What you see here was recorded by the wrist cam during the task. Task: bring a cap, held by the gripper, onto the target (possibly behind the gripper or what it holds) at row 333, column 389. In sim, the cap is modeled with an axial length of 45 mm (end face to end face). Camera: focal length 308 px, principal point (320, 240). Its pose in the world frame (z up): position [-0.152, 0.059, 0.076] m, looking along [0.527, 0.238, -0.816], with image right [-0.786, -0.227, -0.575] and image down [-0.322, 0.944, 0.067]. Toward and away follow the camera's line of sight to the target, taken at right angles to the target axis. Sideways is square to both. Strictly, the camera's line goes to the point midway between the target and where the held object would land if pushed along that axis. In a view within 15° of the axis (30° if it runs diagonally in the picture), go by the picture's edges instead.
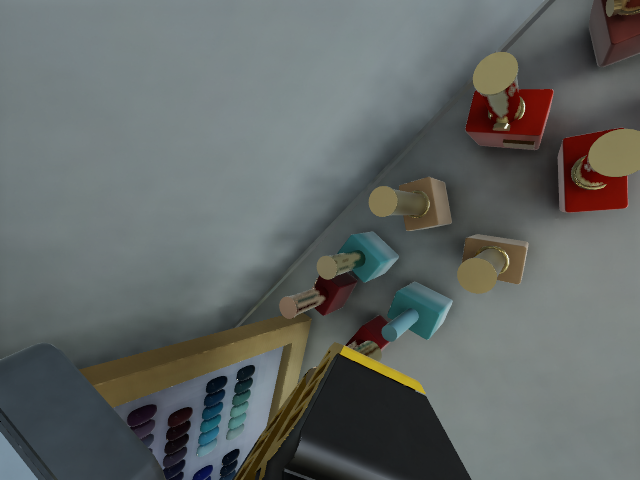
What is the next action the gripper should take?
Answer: Swing the cap's back end 3.8° toward the bottom of the picture, pivoting on its leading end. Shift the cap 0.0017 m toward the top of the picture and 0.0083 m toward the viewer. Then slide it straight on.

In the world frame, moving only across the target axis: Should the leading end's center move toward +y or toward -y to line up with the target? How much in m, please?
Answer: -y, 0.0081 m

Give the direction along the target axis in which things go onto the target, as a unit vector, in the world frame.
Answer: [0.00, 0.00, -1.00]

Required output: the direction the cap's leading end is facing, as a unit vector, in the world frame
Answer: [-0.06, 0.03, -1.00]

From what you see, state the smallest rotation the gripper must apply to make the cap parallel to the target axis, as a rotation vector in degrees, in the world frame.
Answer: [-1, -4, 0]
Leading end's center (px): (371, 352)
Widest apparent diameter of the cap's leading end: 25 px
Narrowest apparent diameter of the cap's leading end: 19 px
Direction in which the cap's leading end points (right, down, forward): [0.62, -0.02, 0.79]
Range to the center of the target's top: 18.3 cm
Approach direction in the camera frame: [0.57, -0.07, 0.82]
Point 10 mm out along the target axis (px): (381, 339)
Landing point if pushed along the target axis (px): (381, 343)
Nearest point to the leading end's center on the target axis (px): (379, 341)
